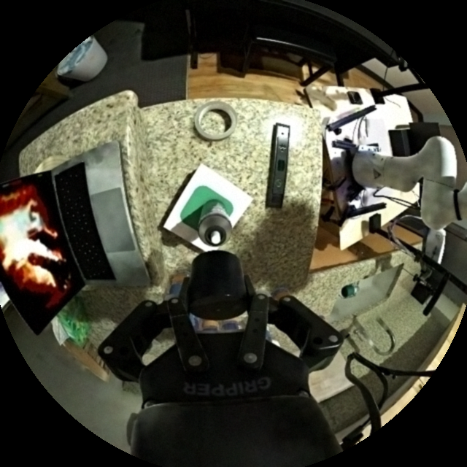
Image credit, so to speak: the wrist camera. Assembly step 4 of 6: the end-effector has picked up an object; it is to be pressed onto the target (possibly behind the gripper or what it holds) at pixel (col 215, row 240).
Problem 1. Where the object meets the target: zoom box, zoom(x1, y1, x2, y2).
zoom(170, 200, 270, 300)
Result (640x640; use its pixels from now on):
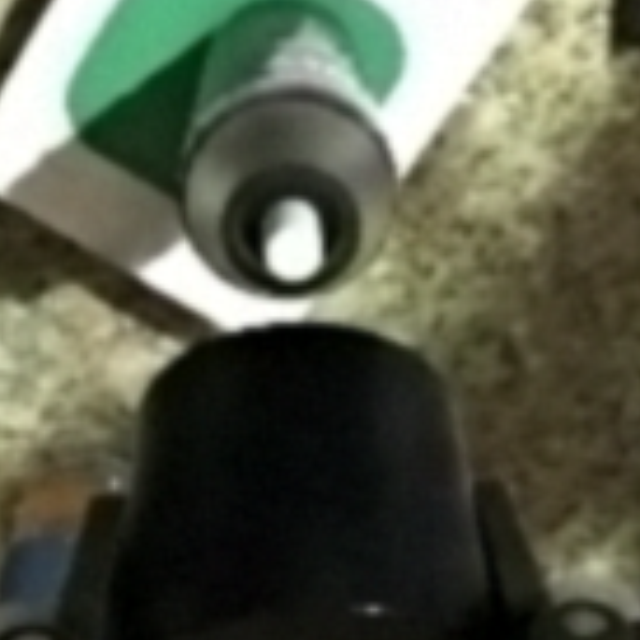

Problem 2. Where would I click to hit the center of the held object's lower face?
[297, 435]

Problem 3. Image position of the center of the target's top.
[292, 257]

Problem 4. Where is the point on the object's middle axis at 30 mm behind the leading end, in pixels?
[303, 597]

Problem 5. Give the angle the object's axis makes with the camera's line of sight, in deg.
50.4°

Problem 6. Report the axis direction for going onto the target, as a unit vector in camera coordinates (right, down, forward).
[-0.12, -0.37, 0.92]

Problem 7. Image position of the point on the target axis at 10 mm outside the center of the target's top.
[293, 278]

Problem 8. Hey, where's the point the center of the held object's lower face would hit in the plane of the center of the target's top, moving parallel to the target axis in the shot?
[289, 291]

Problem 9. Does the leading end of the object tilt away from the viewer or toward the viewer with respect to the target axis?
toward

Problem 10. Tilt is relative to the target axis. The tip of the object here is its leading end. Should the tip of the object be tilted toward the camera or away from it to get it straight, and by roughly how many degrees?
Away from the camera, 17.2°

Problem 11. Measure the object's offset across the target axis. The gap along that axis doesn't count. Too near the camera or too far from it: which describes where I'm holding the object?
Too far from it.

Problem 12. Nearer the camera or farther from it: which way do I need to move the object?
Nearer the camera.
